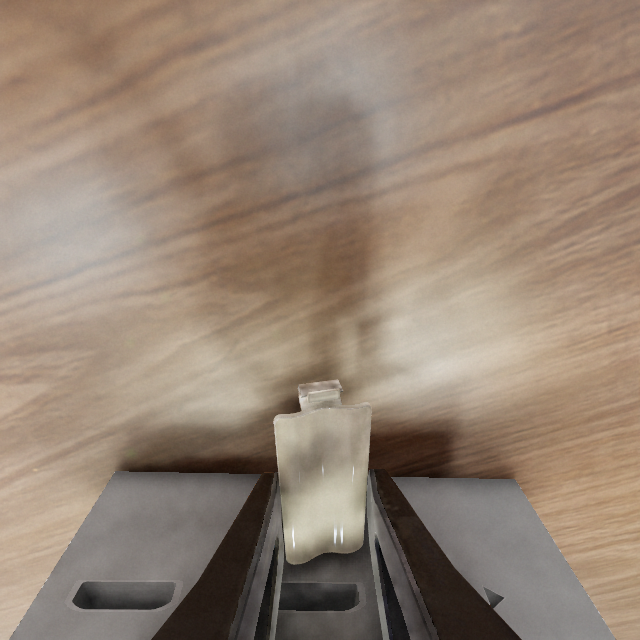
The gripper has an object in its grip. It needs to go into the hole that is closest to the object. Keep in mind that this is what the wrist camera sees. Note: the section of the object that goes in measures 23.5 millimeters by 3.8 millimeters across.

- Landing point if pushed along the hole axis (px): (324, 561)

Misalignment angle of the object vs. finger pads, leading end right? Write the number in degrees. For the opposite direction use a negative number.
0.0

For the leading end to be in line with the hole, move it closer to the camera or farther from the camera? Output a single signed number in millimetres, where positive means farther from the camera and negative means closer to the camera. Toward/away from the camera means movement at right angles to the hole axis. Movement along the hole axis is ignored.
-10
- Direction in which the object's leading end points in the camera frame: [0.01, 0.90, 0.43]

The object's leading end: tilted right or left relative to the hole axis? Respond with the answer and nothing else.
Right

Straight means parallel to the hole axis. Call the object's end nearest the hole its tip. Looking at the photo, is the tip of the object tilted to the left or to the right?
To the right.

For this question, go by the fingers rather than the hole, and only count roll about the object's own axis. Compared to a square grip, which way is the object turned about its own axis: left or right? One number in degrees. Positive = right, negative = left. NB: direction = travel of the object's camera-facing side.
10.0
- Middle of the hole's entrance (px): (312, 596)
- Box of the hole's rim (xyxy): [264, 583, 359, 610]
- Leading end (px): (325, 555)

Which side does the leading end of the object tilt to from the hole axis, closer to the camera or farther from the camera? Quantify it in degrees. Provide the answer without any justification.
Farther, 0.4 degrees

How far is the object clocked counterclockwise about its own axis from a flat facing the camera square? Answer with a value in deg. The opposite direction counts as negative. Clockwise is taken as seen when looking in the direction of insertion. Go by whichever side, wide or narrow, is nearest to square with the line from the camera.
11.5
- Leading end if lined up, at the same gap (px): (312, 591)

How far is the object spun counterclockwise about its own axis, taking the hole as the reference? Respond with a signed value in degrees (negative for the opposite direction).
10.4

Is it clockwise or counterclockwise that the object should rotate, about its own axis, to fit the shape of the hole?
Clockwise
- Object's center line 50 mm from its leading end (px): (323, 429)
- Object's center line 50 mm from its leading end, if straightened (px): (336, 429)
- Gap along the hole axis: 3 mm
